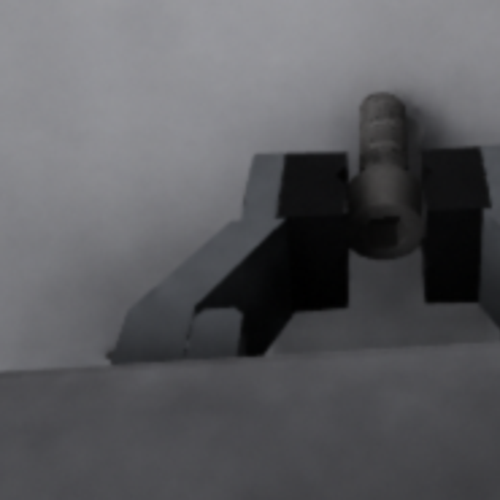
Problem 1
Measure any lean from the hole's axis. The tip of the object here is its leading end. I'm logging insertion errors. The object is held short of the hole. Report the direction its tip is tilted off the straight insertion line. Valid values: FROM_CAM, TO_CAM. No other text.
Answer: TO_CAM
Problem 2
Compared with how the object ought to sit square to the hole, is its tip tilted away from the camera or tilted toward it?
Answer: Toward it
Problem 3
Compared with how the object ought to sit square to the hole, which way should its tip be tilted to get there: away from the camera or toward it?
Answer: Away from the camera
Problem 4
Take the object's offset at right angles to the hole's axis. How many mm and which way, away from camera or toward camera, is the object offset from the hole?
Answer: 8 mm toward the camera.
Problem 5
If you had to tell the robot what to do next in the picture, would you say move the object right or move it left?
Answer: I'd say move it right.
